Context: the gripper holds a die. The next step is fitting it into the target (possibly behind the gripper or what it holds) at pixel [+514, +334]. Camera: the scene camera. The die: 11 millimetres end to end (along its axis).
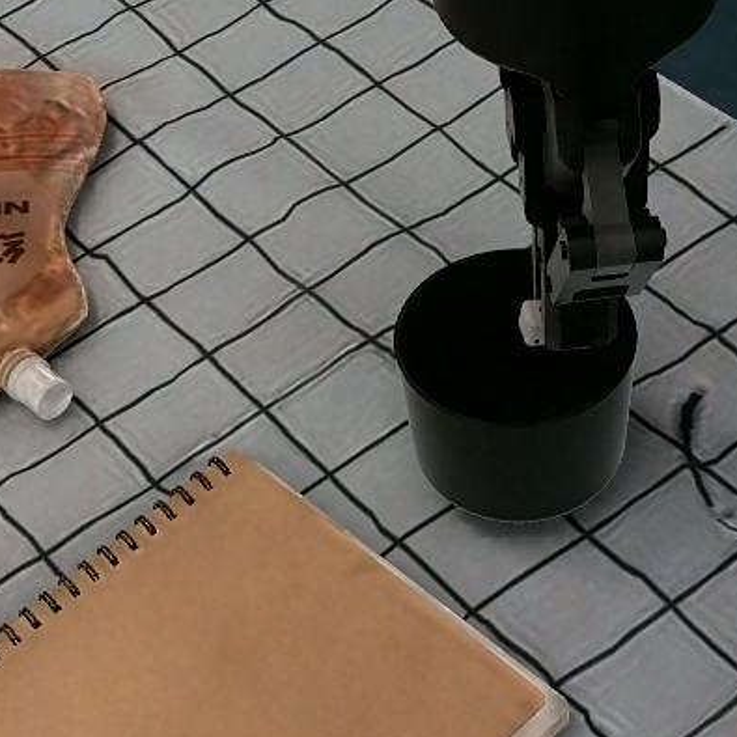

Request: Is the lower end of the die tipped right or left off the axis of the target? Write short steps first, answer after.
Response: Lower end at (538,334)
10 mm back along its center line: (543,312)
If it were straight, that would be at (537,313)
The difference has a component of 5.3 px right
At about 3.29 px/mm, that's 5.3 / 3.29 = 1.6 mm
Its upper end leans asin(1.6 / 10) = 9° that way, so its lower end points left
So: Left

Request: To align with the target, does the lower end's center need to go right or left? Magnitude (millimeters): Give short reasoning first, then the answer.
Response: Lower end at (538,334), target at (514,334)
Gap along the axis ≈ 0.7 mm
Pushed straight in, it lands at (538,336)
Its miss has a component of 24.1 px right
Scale that way ≈ 3.25 px/mm
Offset = 24.1 / 3.25 = 7.4 mm
So: 7.4 mm left

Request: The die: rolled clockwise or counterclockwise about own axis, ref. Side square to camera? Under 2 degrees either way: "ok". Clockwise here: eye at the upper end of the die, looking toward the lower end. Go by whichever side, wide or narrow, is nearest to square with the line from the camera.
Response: Counterclockwise

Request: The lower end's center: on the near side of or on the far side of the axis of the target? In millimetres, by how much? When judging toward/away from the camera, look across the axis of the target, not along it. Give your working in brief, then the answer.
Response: Lower end at (538,334), target at (514,334)
Gap along the axis ≈ 0.7 mm
Pushed straight in, it lands at (538,336)
Its miss has a component of 2.3 px to the near side
Scale that way ≈ 2.38 px/mm
Offset = 2.3 / 2.38 = 1.0 mm
So: 1.0 mm to the near side

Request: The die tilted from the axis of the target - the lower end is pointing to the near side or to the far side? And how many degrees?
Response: 2 degrees to the near side

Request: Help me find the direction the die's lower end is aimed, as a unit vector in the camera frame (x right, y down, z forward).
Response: [-0.03, 0.70, 0.71]

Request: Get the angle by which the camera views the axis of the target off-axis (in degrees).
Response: 42

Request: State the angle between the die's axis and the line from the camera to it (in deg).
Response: 45
